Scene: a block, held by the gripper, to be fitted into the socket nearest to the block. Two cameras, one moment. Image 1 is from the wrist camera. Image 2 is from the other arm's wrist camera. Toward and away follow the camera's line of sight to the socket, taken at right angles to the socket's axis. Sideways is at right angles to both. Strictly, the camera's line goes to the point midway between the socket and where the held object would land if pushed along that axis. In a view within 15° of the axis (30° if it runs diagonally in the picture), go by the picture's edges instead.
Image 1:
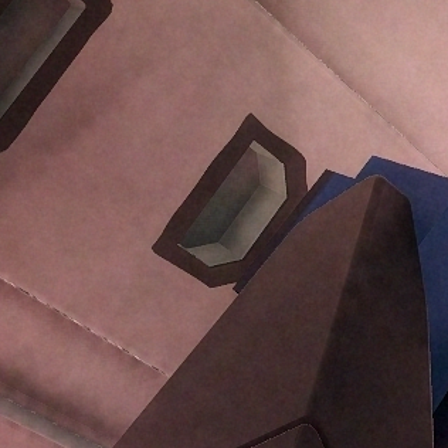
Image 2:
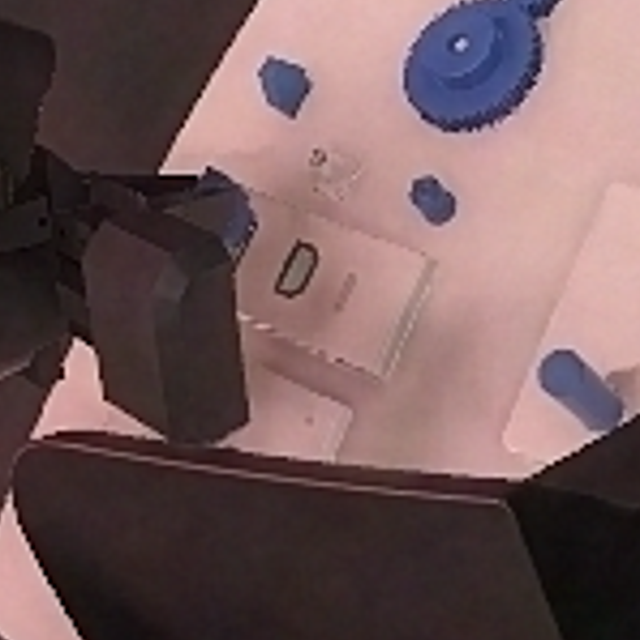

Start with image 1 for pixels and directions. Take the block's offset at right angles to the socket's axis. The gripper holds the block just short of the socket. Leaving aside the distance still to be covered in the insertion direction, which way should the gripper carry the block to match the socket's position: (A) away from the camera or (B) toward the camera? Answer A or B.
A
